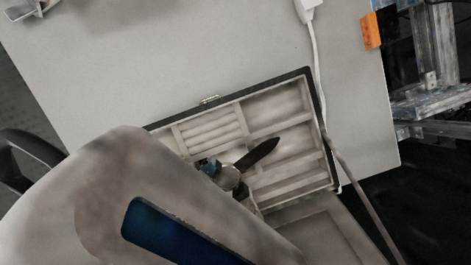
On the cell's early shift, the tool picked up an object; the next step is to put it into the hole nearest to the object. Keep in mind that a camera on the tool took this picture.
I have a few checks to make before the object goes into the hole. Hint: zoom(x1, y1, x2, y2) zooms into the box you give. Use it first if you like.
zoom(170, 100, 310, 240)
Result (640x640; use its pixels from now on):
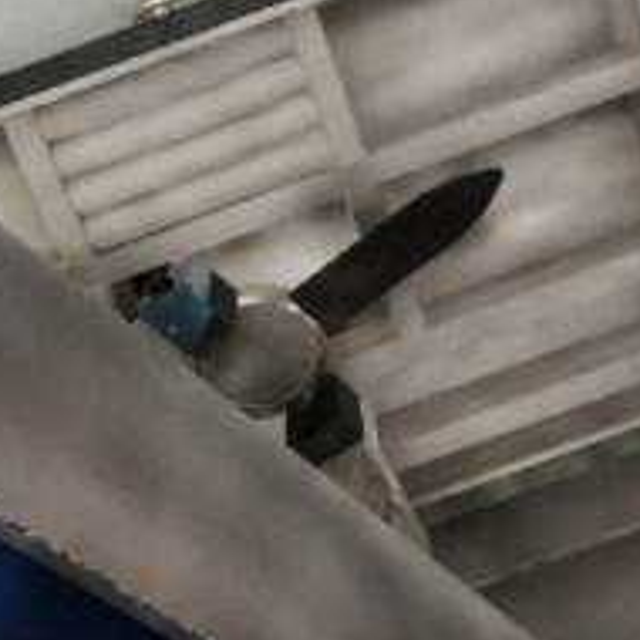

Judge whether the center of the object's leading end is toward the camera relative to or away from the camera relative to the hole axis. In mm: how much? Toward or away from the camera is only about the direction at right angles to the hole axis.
away, 1 mm

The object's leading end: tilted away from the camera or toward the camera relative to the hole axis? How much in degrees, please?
toward, 15°

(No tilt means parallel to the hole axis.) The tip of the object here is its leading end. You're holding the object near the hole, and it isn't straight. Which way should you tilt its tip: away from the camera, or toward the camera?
away
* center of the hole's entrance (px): (257, 313)
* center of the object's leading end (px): (258, 334)
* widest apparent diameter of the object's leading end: 132 px
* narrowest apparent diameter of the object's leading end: 105 px
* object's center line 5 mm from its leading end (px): (258, 347)
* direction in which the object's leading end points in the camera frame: [-0.05, -0.41, 0.91]
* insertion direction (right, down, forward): [-0.05, -0.17, 0.98]
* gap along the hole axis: 11 mm
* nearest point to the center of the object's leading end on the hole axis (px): (256, 331)
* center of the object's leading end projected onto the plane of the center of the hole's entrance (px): (258, 316)
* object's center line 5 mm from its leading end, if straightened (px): (258, 343)
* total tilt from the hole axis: 15°
